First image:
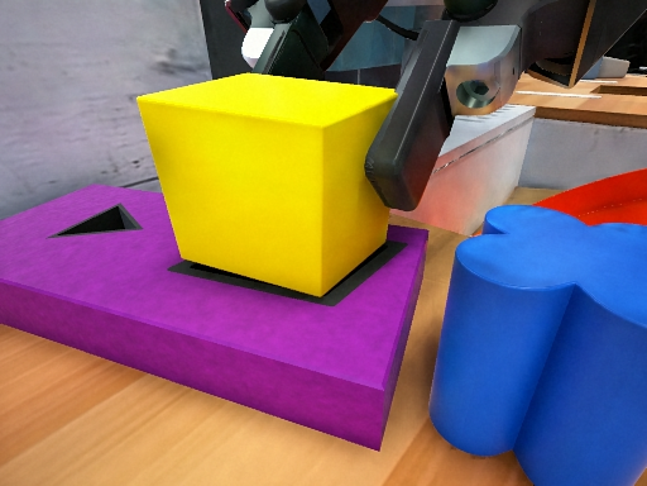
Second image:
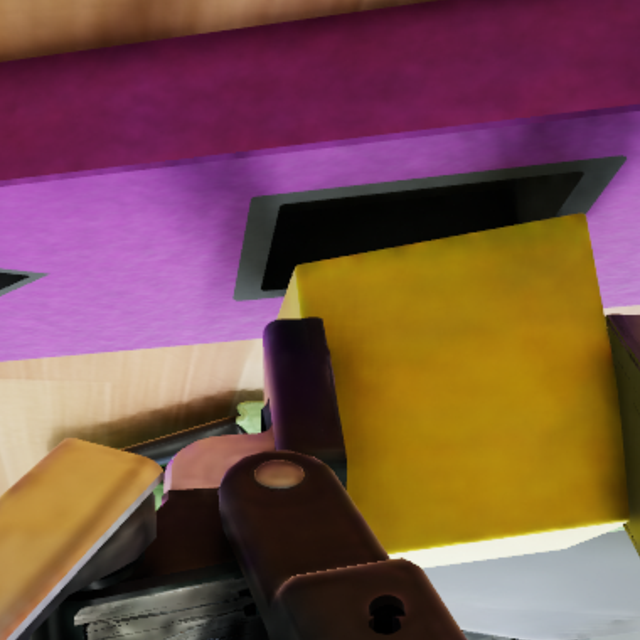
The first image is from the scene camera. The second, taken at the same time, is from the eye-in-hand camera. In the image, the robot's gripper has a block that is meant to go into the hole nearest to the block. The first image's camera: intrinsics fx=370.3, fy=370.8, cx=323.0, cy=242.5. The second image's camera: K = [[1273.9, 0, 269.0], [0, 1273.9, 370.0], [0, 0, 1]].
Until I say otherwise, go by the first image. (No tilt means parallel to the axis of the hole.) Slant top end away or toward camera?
away
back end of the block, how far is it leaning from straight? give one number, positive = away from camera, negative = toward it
-7°
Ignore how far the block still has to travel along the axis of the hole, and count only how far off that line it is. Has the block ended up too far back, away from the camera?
No
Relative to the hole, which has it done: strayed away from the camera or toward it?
toward
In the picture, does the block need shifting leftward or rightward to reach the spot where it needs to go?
It needs shifting rightward.
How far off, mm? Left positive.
1.3 mm
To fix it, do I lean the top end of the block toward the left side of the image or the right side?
Left side
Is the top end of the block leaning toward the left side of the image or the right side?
Right side
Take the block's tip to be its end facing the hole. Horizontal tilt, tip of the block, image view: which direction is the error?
Left
